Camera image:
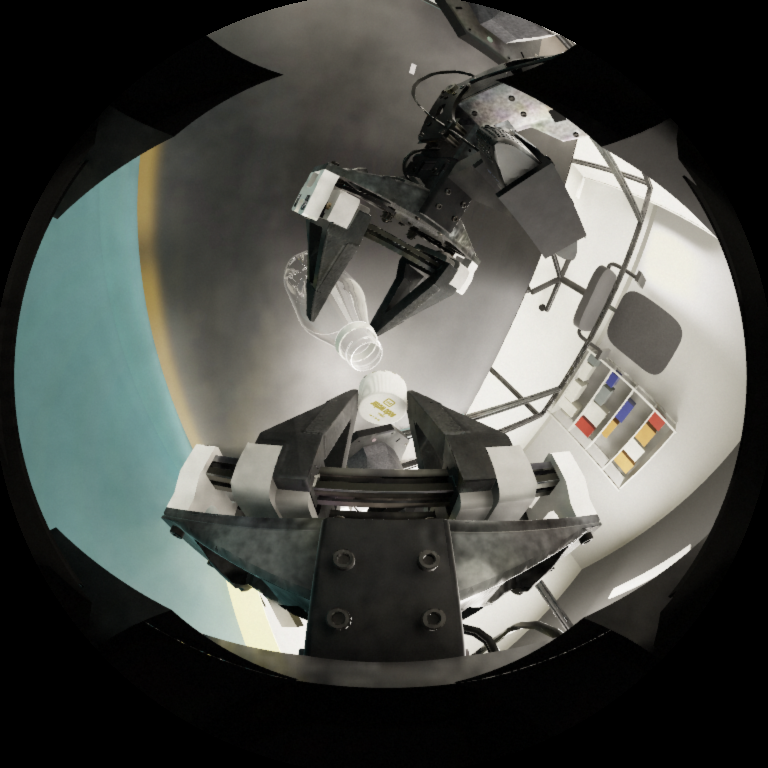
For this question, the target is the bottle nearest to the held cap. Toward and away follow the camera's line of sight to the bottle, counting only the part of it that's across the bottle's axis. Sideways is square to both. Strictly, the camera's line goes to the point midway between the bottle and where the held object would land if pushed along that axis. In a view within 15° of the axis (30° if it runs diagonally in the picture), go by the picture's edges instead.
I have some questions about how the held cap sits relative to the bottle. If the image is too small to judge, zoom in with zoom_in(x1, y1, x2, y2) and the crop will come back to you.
zoom_in(320, 320, 420, 420)
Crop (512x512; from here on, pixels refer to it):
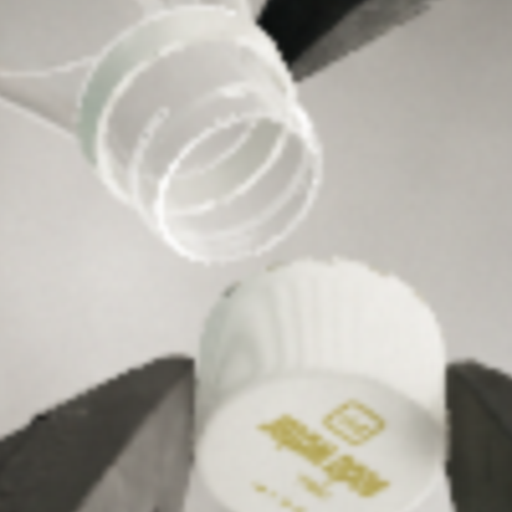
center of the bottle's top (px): (240, 189)
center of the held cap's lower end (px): (321, 350)
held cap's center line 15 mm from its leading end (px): (320, 439)
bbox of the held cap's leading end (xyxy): [198, 256, 443, 433]
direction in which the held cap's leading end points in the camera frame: [0.00, -0.68, 0.73]
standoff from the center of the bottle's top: 24.8 mm
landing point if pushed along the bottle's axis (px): (242, 234)
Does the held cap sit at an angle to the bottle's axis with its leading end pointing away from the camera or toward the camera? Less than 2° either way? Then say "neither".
away
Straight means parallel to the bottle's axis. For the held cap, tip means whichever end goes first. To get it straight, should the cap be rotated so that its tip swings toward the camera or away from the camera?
Toward the camera
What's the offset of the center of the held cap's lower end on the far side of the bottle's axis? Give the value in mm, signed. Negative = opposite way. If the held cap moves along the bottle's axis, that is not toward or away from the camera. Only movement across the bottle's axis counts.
7.1
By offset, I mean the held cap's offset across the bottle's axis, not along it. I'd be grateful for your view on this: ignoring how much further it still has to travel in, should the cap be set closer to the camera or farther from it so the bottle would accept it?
closer
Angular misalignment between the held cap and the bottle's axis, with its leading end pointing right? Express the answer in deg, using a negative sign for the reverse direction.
23
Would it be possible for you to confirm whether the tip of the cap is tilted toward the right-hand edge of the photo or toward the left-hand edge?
It is tilted toward the right-hand edge.
